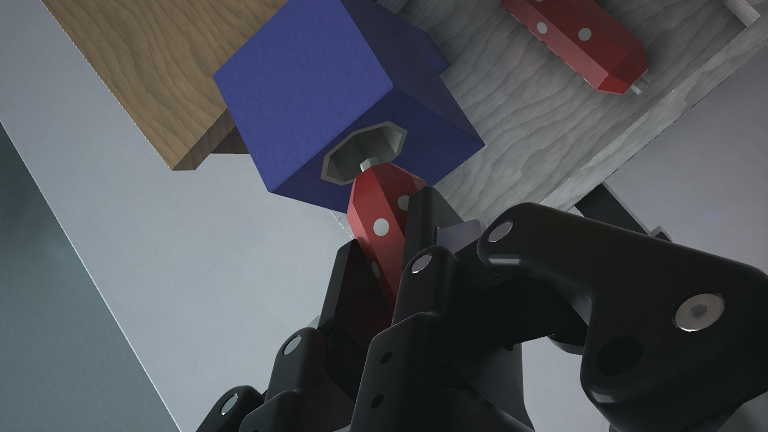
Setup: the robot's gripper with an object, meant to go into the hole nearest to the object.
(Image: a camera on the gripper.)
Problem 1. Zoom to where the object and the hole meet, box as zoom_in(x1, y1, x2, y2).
zoom_in(260, 70, 440, 250)
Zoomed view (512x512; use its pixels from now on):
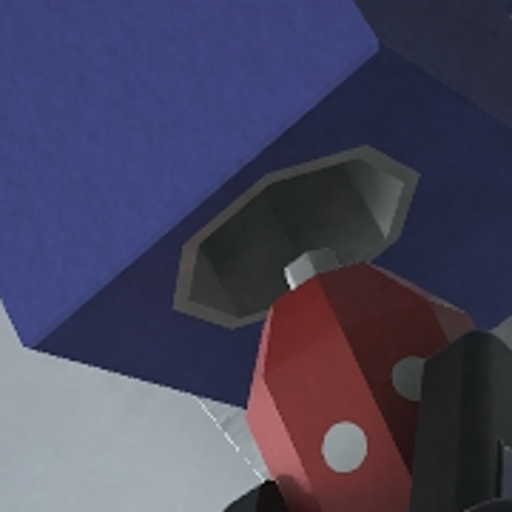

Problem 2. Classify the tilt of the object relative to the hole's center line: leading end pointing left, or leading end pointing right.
Right

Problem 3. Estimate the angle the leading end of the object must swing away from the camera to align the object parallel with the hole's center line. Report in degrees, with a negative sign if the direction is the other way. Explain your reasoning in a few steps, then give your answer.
Leading end at (308, 262)
20 mm back along its center line: (390, 438)
If it were straight, that would be at (401, 425)
The difference has a component of 7.6 px farther from the camera
At about 4.04 px/mm, that's 7.6 / 4.04 = 1.9 mm
Its back end leans asin(1.9 / 20) = 5° that way, so its leading end points closer to the camera
Final answer: 5

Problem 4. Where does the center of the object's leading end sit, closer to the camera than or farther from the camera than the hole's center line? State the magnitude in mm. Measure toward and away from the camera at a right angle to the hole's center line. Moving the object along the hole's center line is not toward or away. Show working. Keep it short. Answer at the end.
Leading end at (308, 262), hole at (296, 241)
Gap along the axis ≈ 4.2 mm
Pushed straight in, it lands at (289, 229)
Its miss has a component of 14.0 px closer to the camera
Scale that way ≈ 4.9 px/mm
Offset = 14.0 / 4.9 = 2.9 mm
Final answer: 2.9 mm closer

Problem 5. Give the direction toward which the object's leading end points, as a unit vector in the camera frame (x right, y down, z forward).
[-0.40, -0.86, 0.31]

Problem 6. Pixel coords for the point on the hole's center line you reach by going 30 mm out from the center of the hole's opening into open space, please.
(435, 484)
